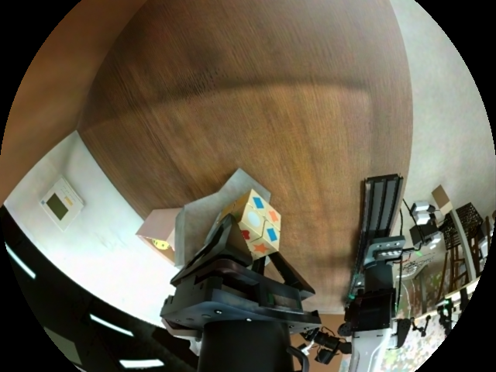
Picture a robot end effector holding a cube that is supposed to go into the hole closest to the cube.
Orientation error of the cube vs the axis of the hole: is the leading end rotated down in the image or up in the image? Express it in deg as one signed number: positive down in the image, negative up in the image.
2
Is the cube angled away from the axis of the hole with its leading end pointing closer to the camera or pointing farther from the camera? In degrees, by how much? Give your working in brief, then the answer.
Leading end at (232, 236)
50 mm back along its center line: (265, 218)
If it were straight, that would be at (259, 223)
The difference has a component of 8.0 px farther from the camera
At about 0.74 px/mm, that's 8.0 / 0.74 = 10.8 mm
Its tail end leans asin(10.8 / 50) = 12° that way, so its leading end points closer to the camera
Final answer: closer, 12 degrees
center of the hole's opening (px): (230, 236)
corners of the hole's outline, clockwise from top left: (222, 208), (253, 230), (240, 265), (203, 243)
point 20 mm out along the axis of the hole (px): (239, 232)
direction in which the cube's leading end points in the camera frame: [-0.69, 0.52, 0.51]
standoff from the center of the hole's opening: 8.4 mm
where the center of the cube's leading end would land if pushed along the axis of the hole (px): (229, 237)
